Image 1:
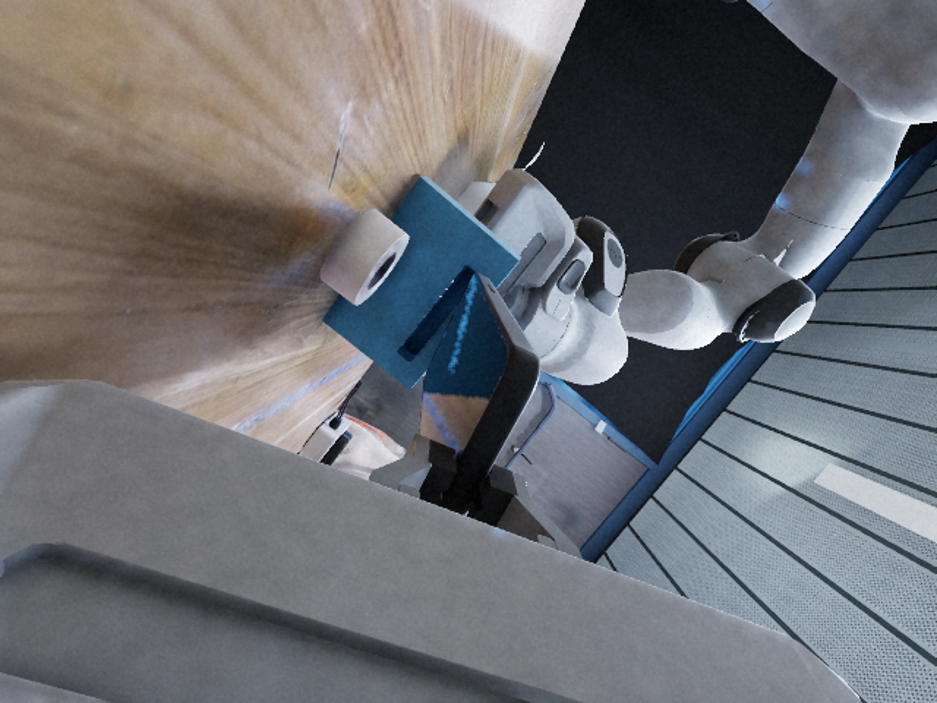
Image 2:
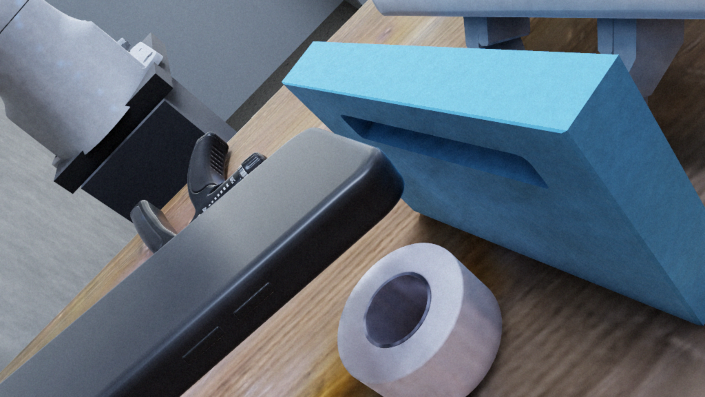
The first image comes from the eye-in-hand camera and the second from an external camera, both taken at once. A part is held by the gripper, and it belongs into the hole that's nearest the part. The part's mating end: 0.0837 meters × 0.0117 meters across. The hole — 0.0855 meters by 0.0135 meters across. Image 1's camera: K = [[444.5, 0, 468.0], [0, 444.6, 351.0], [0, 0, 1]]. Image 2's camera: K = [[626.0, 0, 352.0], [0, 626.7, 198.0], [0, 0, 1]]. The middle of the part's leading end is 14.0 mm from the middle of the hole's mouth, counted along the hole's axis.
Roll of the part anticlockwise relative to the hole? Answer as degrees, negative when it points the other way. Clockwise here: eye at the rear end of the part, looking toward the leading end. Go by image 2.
+13

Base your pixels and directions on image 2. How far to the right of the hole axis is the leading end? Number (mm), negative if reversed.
-16

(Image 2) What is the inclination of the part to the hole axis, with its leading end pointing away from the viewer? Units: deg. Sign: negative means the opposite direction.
-3

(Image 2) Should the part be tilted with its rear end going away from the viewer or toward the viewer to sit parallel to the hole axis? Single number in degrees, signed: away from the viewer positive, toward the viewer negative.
-3

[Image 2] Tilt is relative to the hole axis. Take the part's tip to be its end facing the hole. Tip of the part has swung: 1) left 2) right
2

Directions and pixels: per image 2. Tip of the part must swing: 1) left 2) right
1

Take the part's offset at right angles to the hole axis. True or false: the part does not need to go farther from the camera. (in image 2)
False
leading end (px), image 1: (455, 328)
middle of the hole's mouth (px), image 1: (436, 316)
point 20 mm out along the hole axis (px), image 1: (429, 324)
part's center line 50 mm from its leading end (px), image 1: (458, 352)
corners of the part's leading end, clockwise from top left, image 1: (470, 277), (485, 284), (440, 376), (426, 370)
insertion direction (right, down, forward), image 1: [0.16, -0.35, 0.92]
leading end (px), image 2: (353, 147)
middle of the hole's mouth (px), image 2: (426, 145)
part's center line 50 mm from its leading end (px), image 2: (217, 264)
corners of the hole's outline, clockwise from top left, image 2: (337, 113), (524, 156), (551, 189), (361, 137)
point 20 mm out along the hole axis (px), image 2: (386, 199)
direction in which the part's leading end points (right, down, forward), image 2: [0.75, -0.65, 0.10]
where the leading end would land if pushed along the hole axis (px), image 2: (382, 109)
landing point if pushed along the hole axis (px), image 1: (458, 322)
